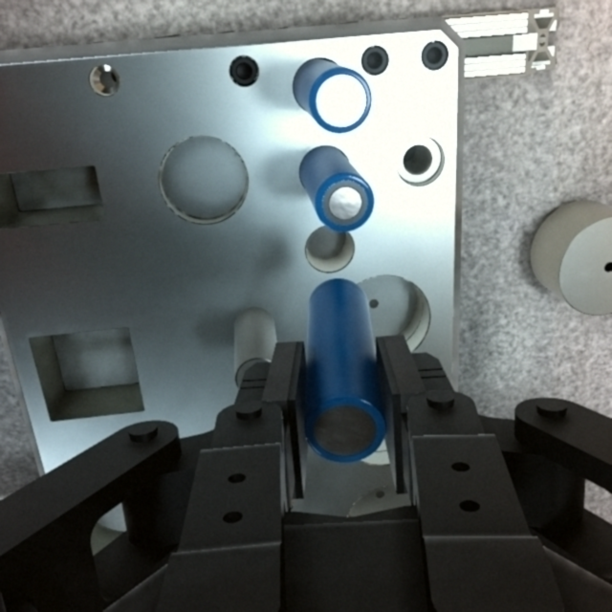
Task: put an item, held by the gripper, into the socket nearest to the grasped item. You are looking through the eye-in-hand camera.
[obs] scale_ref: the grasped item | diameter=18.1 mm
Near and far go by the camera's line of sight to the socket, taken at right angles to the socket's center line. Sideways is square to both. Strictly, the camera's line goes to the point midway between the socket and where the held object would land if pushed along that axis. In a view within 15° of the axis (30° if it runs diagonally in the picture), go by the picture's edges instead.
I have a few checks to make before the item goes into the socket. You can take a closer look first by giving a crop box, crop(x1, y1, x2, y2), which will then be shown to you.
crop(180, 170, 450, 440)
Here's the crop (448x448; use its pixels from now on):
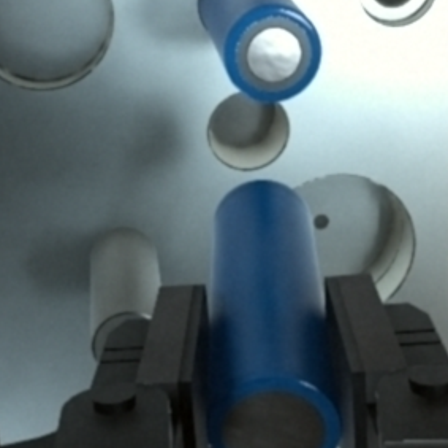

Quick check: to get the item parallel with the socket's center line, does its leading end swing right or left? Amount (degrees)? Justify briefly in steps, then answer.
Leading end at (261, 222)
50 mm back along its center line: (270, 375)
If it were straight, that would be at (314, 356)
The difference has a component of 48.4 px left
At about 7.0 px/mm, that's 48.4 / 7.0 = 6.9 mm
Its tail end leans asin(6.9 / 50) = 8° that way, so its leading end points right
So: Left, 8°

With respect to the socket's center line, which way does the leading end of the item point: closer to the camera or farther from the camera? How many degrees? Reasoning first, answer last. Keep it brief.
Leading end at (261, 222)
50 mm back along its center line: (270, 375)
If it were straight, that would be at (314, 356)
The difference has a component of 2.8 px farther from the camera
At about 6.05 px/mm, that's 2.8 / 6.05 = 0.5 mm
Its tail end leans asin(0.5 / 50) = 1° that way, so its leading end points closer to the camera
So: Closer, 1°

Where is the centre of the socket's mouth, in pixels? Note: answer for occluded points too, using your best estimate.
(248, 131)

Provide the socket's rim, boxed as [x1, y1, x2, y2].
[209, 92, 287, 168]

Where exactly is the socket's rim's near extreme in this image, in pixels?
(233, 95)

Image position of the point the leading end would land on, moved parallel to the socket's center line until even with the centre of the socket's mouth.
(226, 132)

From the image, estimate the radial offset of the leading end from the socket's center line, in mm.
5.2 mm
